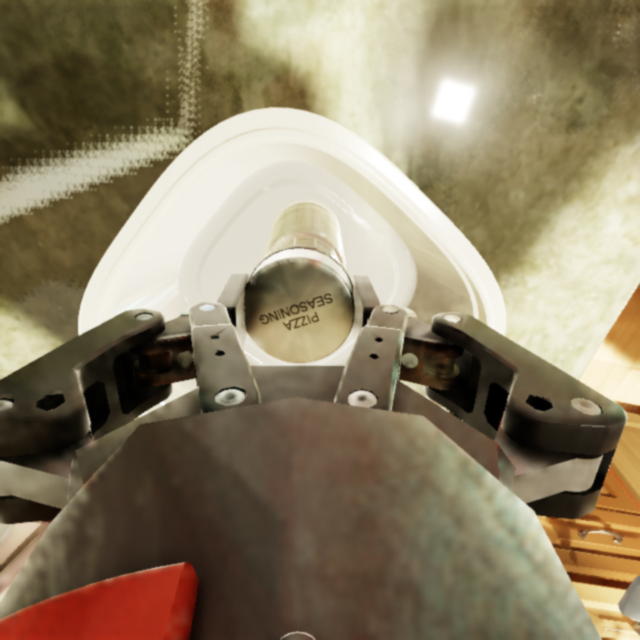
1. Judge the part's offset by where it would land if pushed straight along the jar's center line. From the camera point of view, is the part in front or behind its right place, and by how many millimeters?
In front, 2.4 mm

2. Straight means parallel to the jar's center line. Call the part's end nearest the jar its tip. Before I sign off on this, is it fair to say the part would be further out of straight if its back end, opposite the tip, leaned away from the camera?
No

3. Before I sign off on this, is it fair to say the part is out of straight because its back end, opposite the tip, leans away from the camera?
No
